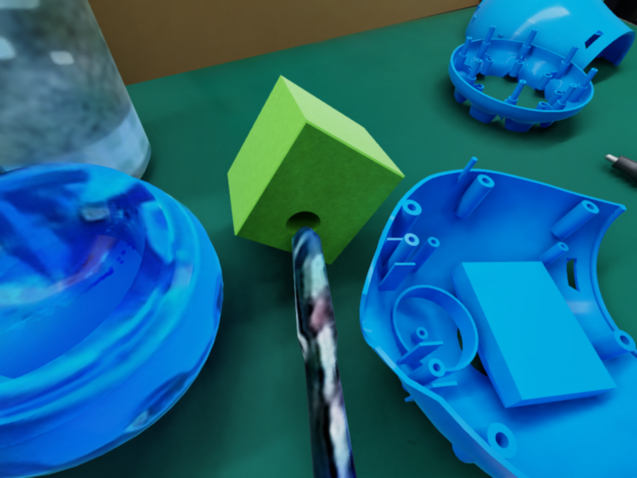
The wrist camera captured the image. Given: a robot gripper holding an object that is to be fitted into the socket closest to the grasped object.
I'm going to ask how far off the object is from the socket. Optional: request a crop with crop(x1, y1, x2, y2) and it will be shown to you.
crop(230, 170, 370, 310)
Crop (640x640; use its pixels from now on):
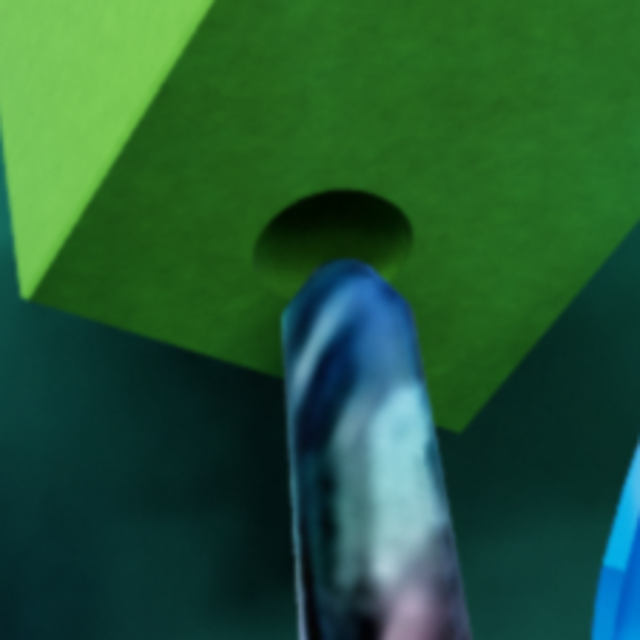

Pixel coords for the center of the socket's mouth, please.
(333, 249)

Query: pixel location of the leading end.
(343, 276)

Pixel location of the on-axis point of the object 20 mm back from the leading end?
(362, 435)

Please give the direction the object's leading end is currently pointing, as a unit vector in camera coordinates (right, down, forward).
[-0.11, -0.69, 0.71]

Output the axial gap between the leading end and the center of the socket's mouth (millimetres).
1.9

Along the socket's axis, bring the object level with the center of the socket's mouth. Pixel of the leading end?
(338, 263)

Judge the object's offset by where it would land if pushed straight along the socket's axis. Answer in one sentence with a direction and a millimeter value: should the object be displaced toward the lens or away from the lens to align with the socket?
It should be displaced 1.9 mm toward the lens.

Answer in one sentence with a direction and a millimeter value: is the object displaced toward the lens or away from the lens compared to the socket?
It is displaced 1.9 mm away from the lens.

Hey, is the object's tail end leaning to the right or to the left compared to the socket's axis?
left
